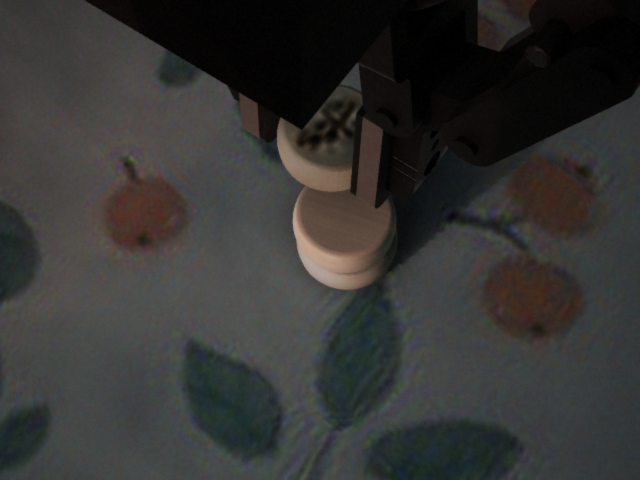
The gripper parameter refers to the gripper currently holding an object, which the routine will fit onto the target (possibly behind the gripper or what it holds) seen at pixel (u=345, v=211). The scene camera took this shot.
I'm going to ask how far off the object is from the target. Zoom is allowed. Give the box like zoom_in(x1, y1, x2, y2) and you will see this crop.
zoom_in(170, 70, 410, 310)
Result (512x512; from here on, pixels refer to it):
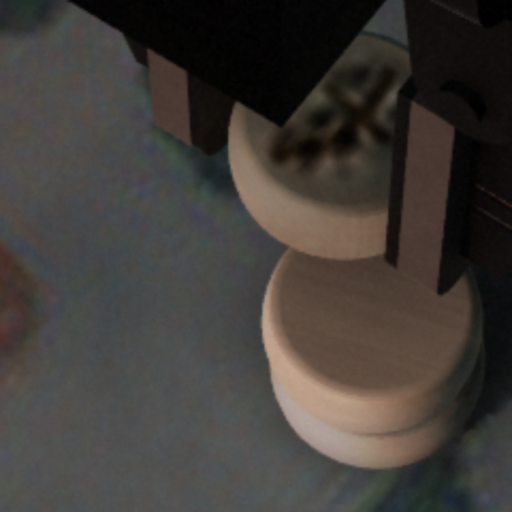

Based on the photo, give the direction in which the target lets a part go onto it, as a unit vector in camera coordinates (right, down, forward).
[-0.02, 0.42, 0.91]

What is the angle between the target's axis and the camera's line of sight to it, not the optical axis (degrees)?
26.1°

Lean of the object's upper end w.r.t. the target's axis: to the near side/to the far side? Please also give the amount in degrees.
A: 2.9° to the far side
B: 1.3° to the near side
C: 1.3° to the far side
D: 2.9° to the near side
A

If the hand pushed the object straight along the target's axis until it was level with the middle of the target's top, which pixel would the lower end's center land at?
[339, 228]

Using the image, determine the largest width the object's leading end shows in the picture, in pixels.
221 px

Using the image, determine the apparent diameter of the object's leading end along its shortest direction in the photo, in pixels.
188 px

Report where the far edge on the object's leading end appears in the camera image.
[348, 74]

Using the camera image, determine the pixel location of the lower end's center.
[342, 168]

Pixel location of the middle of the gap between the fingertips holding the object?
[352, 116]

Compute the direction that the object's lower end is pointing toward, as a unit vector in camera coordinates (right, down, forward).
[-0.03, 0.47, 0.88]

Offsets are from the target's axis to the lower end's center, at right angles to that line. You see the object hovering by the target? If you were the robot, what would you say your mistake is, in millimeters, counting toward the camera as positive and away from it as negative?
-9 mm

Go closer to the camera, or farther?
Closer.

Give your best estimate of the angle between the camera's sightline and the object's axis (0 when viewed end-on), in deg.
31.3°

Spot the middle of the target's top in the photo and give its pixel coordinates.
[373, 302]
